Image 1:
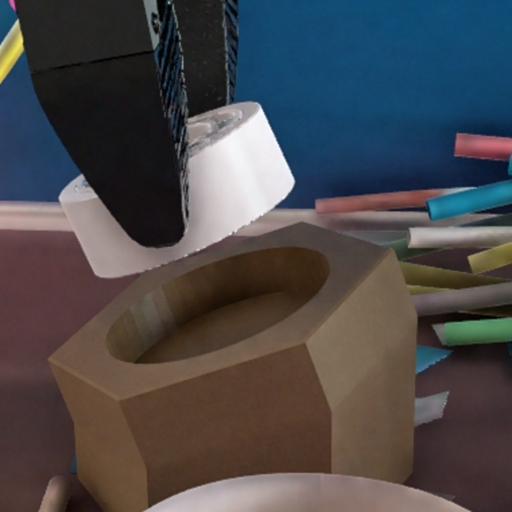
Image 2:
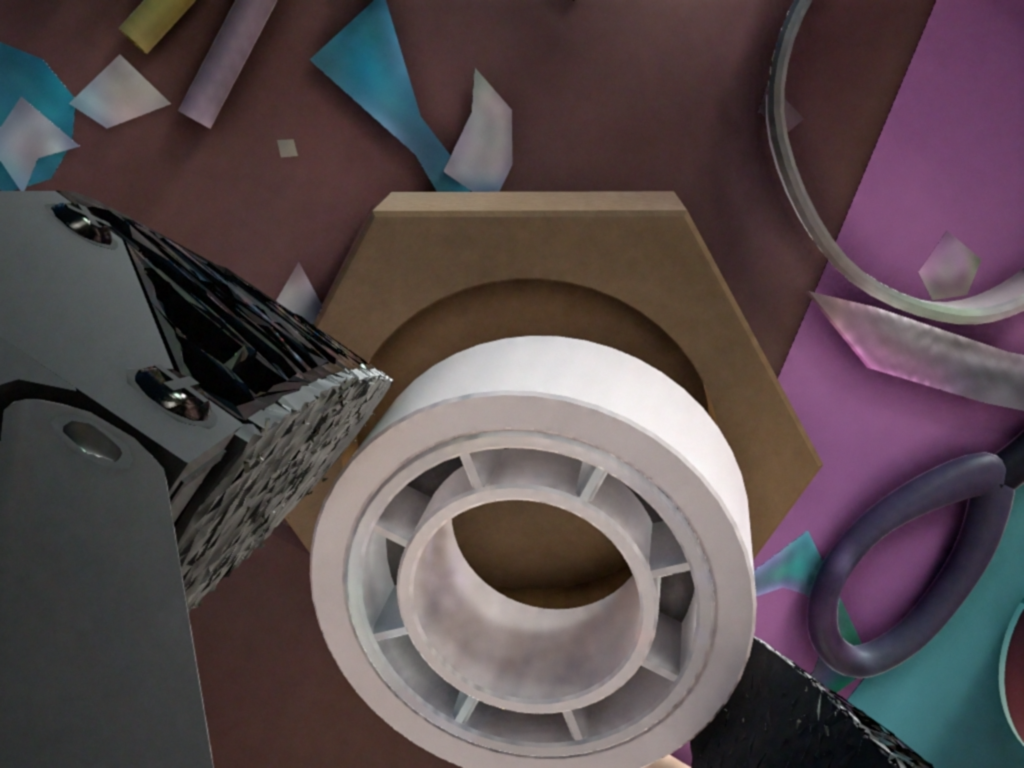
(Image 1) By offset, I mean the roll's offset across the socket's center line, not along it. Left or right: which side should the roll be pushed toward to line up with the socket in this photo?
left
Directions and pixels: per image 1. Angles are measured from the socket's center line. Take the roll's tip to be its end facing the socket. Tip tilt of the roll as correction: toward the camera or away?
As correction, the tip should be tilted 6.3° away from the camera.
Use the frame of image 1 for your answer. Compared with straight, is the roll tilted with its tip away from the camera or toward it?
It's tilted with its tip toward the camera.
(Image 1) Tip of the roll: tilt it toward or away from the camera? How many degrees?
Away, 6.3°
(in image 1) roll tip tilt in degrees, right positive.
3.9
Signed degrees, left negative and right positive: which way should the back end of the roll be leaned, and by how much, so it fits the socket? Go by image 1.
+3.9°
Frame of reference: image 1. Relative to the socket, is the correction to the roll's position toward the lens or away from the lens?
Away from the lens
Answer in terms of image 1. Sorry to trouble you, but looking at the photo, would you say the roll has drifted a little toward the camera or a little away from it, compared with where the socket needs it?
toward
